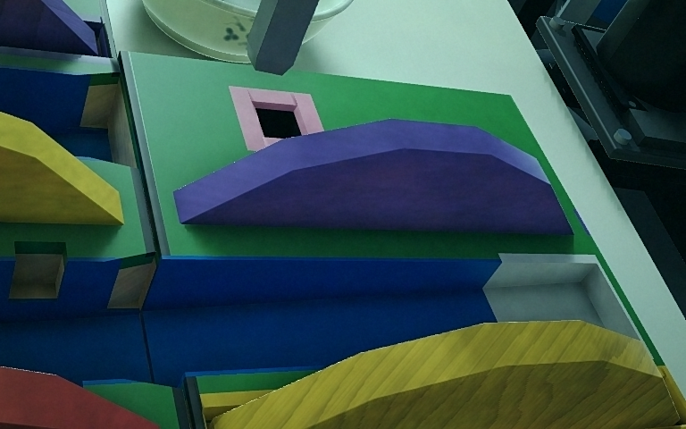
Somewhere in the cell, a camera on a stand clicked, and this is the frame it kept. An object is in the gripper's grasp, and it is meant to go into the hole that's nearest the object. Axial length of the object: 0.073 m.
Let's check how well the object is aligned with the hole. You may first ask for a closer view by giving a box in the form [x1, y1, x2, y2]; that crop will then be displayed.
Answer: [140, 0, 330, 190]
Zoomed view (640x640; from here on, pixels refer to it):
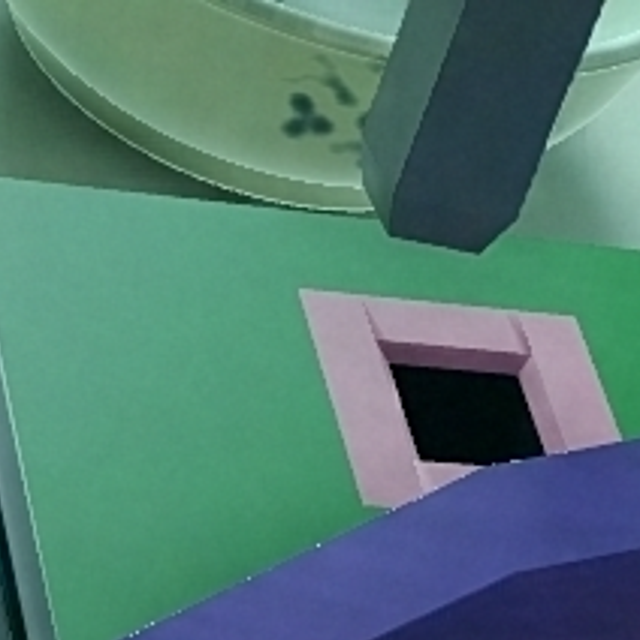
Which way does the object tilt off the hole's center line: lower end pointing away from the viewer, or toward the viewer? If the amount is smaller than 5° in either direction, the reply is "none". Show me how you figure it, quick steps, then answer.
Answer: Lower end at (420, 222)
10 mm back along its center line: (466, 104)
If it were straight, that would be at (462, 117)
The difference has a component of 15.5 px away from the viewer
At about 7.55 px/mm, that's 15.5 / 7.55 = 2.1 mm
Its back end leans asin(2.1 / 10) = 12° that way, so its lower end points toward the viewer
Answer: toward
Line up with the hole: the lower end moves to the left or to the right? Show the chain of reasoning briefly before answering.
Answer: Lower end at (420, 222), hole at (474, 406)
Gap along the axis ≈ 13.9 mm
Pushed straight in, it lands at (366, 358)
Its miss has a component of 118.2 px to the left
Scale that way ≈ 12.93 px/mm
Offset = 118.2 / 12.93 = 9.1 mm
Answer: right
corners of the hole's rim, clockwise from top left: (382, 344), (528, 358), (567, 467), (418, 456)
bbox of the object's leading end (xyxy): [354, 184, 487, 261]
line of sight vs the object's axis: 67°
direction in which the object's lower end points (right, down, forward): [-0.37, 0.78, 0.50]
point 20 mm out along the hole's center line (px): (560, 210)
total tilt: 12°
